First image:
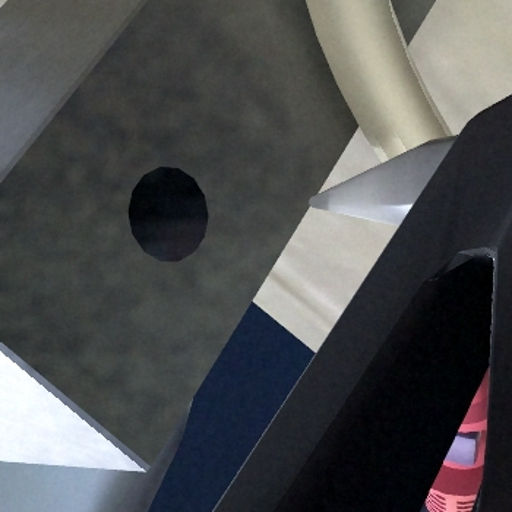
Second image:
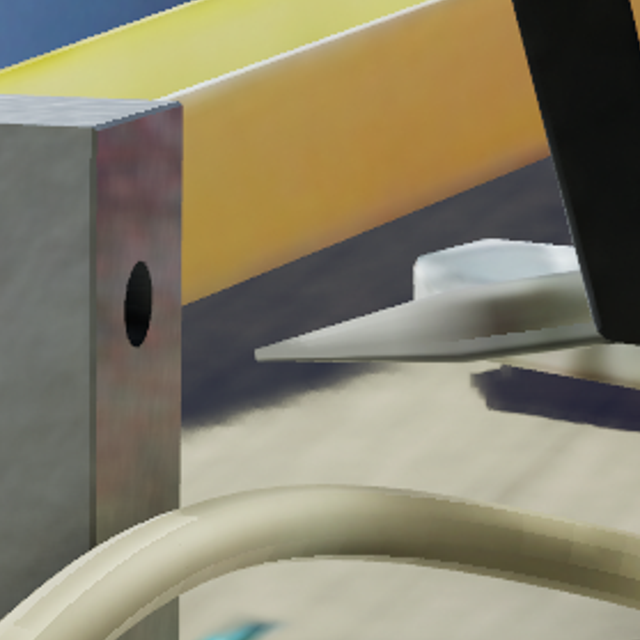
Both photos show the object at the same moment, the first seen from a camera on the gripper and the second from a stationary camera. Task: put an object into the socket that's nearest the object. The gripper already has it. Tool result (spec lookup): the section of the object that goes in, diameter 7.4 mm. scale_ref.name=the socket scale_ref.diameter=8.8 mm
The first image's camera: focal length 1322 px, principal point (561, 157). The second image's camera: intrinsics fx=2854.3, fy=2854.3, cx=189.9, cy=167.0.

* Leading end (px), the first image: (314, 202)
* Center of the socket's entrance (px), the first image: (169, 214)
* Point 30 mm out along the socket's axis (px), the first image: (411, 187)
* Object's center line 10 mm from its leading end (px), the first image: (373, 194)
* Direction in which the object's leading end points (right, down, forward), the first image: [-0.63, 0.09, 0.77]
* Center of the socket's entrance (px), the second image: (138, 304)
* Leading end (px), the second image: (255, 355)
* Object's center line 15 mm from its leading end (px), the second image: (408, 333)
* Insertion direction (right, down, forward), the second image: [-0.95, -0.04, 0.30]
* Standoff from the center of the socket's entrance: 1.33 cm
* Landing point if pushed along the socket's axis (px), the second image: (125, 346)
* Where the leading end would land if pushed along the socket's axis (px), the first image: (216, 212)

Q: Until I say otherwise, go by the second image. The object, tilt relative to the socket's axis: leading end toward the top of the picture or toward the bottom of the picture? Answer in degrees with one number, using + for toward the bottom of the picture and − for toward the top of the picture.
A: 12

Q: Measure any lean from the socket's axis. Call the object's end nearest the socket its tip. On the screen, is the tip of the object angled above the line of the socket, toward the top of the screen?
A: No

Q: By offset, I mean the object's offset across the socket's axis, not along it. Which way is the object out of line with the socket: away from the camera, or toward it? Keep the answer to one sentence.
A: It is out of line toward the camera.

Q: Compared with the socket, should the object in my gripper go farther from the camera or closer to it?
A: It should go farther from the camera.

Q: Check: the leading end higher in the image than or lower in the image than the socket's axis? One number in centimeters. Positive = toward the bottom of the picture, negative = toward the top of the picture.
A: 0.42

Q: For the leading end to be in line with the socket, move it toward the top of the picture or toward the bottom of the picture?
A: Up

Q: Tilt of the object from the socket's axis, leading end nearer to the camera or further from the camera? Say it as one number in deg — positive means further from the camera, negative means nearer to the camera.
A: -8

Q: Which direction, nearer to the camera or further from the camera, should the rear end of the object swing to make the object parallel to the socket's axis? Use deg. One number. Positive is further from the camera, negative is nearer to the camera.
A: -8
